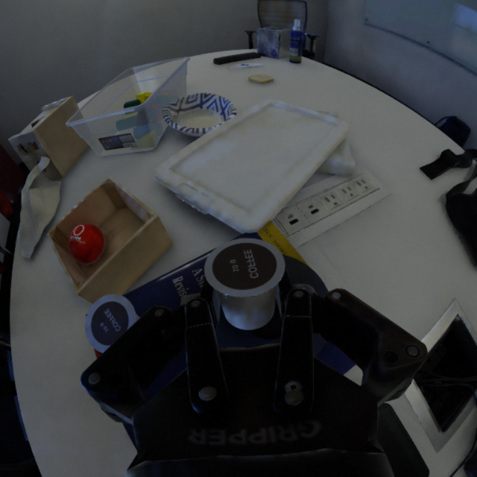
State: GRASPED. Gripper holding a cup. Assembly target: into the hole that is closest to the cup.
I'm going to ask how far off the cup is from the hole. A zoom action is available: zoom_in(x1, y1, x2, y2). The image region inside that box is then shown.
zoom_in(150, 220, 340, 410)
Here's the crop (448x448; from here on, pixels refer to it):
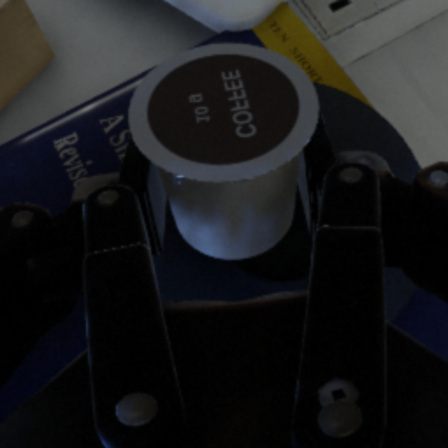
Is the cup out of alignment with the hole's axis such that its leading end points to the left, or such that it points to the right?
right
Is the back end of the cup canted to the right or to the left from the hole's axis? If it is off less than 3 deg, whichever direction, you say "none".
none
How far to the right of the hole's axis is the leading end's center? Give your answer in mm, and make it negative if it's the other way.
-15.5
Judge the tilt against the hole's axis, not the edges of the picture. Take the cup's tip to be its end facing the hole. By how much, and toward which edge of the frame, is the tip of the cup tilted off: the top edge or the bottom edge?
19° toward the bottom edge
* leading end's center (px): (234, 208)
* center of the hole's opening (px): (282, 213)
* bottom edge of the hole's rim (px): (285, 282)
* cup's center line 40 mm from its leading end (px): (224, 122)
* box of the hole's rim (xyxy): [213, 150, 350, 281]
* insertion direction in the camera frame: [0.06, 0.53, 0.85]
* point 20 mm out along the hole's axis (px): (287, 196)
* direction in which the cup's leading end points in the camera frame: [0.09, 0.77, 0.63]
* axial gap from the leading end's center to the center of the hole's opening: 6.7 mm
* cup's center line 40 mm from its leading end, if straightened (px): (231, 166)
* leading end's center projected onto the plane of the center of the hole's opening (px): (234, 214)
